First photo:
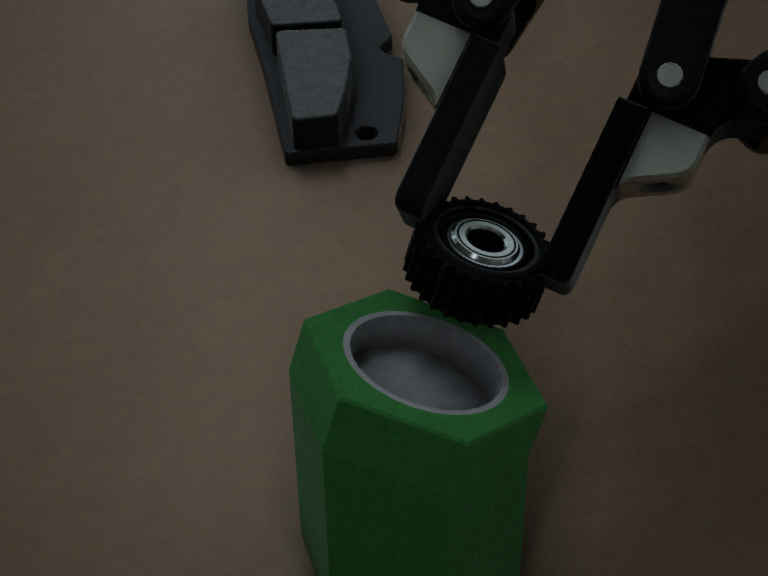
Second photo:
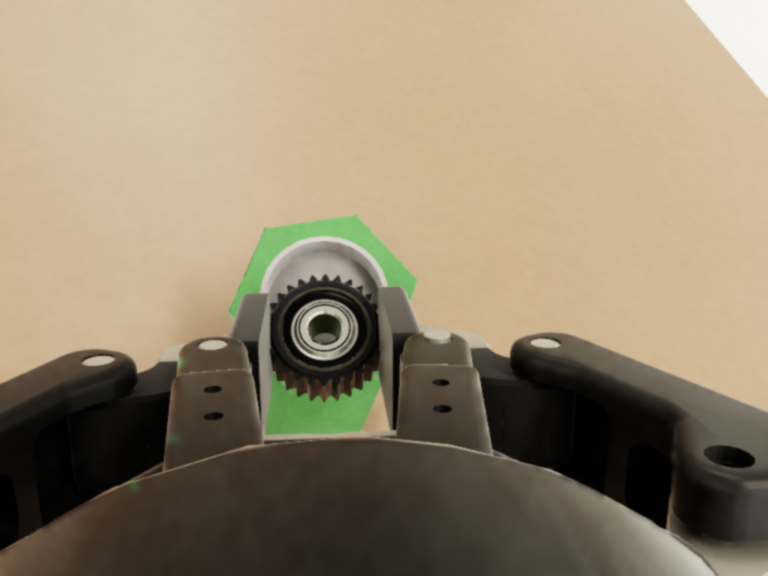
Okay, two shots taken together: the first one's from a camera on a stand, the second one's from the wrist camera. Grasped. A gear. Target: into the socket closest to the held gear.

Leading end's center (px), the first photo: [470, 284]
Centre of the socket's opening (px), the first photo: [426, 361]
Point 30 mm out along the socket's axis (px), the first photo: [471, 233]
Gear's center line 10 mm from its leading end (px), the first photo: [483, 246]
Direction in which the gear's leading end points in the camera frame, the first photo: [-0.24, 0.76, 0.60]
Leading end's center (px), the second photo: [325, 347]
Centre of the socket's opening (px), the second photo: [324, 294]
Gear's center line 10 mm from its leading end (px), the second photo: [324, 331]
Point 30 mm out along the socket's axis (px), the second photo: [326, 249]
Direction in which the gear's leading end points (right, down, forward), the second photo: [-0.06, 0.46, 0.89]
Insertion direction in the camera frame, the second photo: [-0.08, 0.36, 0.93]
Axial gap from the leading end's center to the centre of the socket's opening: 9.7 mm
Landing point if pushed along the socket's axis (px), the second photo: [324, 358]
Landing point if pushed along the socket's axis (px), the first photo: [456, 324]
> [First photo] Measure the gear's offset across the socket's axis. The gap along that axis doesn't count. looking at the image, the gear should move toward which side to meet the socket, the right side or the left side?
the left side
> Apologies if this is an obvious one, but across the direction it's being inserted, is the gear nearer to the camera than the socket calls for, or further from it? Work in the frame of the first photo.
further
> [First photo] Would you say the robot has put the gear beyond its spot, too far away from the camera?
Yes
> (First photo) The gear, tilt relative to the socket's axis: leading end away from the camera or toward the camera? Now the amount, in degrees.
Away, 7°
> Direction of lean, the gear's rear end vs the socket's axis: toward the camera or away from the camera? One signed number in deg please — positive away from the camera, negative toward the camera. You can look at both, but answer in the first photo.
-7
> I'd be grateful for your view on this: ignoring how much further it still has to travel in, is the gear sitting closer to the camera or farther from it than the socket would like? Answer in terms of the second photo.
closer
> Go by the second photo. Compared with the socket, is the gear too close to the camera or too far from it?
Too close
